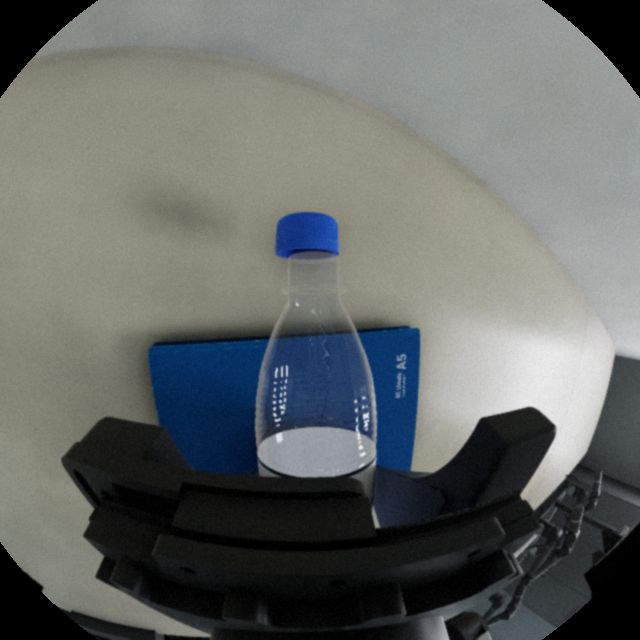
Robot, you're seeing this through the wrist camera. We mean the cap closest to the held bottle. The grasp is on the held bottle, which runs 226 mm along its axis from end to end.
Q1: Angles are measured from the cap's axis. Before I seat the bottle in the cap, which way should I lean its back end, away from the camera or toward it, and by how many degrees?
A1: Away from the camera, by 4 degrees.
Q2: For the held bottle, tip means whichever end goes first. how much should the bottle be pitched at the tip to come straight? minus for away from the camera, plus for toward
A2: +4°
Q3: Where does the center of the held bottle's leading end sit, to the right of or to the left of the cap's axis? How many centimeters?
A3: Right, 0.3 cm
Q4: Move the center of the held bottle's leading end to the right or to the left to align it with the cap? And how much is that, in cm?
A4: Left, 0.3 cm
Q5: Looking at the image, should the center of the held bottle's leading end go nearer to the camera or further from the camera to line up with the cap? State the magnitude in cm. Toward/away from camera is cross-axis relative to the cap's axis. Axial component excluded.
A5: Unclear from this view: probably between 1.1 cm nearer and 0.1 cm further. I'd look again from closer, or from another side.
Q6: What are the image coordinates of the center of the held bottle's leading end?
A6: [313, 258]
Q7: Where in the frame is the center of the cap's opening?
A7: [307, 254]
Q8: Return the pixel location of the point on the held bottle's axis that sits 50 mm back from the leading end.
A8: [315, 358]
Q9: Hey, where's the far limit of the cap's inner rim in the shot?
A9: [307, 258]
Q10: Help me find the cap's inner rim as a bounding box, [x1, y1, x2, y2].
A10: [280, 248, 333, 258]
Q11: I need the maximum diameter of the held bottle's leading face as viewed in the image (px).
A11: 50 px
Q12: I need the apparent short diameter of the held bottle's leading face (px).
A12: 13 px
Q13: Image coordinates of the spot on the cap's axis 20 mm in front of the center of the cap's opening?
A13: [307, 294]
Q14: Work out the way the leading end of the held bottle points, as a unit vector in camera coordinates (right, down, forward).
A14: [-0.02, -1.00, 0.03]
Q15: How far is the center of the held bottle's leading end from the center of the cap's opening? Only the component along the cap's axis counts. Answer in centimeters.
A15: 0.1 cm
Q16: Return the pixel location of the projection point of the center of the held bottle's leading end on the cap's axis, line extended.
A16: [307, 257]
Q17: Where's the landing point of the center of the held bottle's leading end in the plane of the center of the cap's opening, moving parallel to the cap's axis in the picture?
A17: [313, 255]
